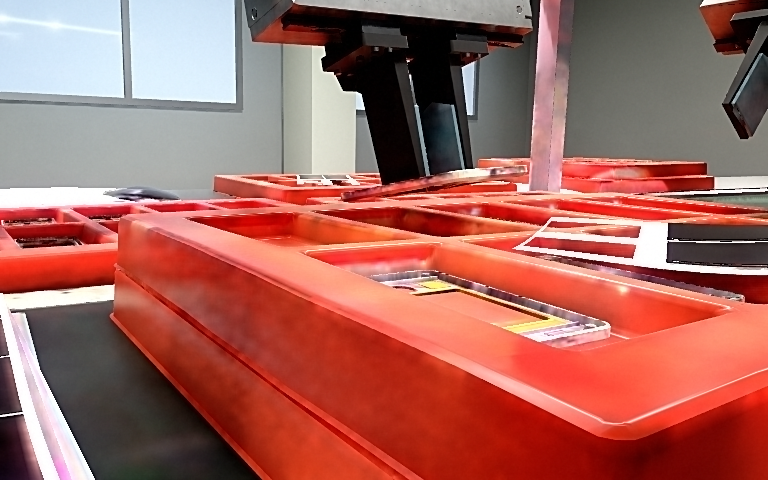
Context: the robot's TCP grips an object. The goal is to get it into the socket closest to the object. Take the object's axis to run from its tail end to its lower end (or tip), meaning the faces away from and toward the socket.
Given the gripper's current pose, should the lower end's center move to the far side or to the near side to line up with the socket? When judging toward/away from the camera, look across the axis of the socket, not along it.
Far side

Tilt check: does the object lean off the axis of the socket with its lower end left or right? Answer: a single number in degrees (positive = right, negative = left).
9

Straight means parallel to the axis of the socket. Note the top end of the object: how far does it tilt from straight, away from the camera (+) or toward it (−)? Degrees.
6°

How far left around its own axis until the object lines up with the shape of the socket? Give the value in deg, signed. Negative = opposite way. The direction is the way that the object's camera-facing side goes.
3

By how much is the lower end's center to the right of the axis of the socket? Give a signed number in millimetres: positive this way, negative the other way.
6.6

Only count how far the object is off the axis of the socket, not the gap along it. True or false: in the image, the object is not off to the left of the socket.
True

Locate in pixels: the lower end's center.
(428, 189)

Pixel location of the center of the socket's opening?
(415, 220)

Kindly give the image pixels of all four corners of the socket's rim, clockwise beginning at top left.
(309, 211), (397, 206), (543, 230), (441, 239)

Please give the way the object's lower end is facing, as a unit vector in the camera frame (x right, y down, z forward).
[0.13, 0.99, 0.03]

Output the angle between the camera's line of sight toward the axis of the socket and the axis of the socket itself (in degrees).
83°

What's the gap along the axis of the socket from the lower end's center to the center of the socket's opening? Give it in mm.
18.5 mm

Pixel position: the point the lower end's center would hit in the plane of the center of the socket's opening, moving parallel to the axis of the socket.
(427, 225)
